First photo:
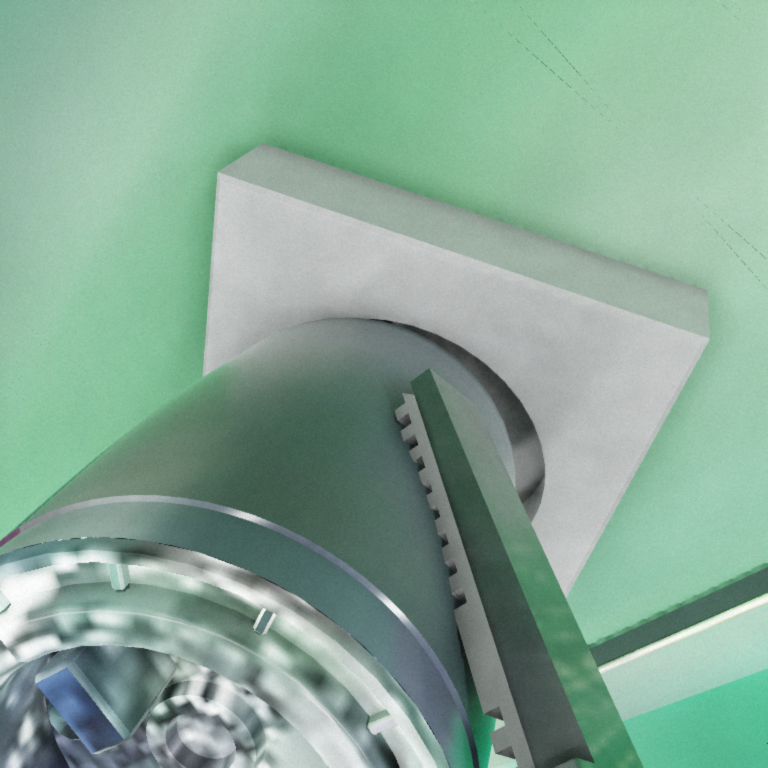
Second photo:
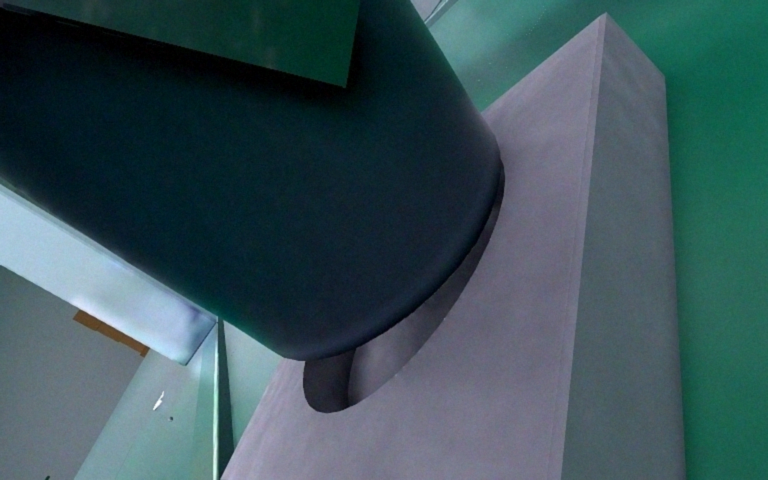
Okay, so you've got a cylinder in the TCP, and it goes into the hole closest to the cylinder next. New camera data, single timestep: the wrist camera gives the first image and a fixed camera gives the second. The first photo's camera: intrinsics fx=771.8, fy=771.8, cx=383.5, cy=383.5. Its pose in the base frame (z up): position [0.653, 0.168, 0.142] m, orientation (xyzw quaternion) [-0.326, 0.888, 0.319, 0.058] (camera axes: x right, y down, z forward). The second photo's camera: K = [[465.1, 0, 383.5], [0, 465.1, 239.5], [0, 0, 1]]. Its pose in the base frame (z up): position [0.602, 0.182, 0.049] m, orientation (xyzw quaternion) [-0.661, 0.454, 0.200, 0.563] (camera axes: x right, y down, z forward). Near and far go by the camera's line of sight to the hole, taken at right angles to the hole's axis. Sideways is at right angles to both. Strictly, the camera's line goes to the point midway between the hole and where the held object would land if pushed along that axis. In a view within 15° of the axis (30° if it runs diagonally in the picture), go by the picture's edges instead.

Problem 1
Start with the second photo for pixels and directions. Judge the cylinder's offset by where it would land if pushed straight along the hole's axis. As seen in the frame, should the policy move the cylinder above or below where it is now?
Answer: Below

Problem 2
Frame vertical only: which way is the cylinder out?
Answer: Toward the top

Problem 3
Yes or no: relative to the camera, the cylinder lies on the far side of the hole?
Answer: Yes

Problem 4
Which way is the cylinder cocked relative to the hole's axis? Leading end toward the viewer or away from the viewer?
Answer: away

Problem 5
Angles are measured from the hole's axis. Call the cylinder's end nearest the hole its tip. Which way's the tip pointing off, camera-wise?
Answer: Away from the camera.
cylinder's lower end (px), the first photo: [354, 470]
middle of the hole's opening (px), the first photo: [388, 456]
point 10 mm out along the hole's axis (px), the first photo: [374, 484]
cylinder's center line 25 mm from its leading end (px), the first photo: [323, 525]
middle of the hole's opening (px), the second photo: [391, 268]
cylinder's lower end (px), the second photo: [368, 227]
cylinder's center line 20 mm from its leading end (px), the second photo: [309, 168]
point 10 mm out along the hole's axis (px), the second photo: [357, 244]
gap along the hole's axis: 9.7 mm
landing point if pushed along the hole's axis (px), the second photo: [400, 250]
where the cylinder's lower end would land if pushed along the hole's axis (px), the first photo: [368, 444]

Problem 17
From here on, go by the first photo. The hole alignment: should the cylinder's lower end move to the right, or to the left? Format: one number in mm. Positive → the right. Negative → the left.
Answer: 5.2

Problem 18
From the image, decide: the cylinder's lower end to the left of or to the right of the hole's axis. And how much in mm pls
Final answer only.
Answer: left, 5.2 mm
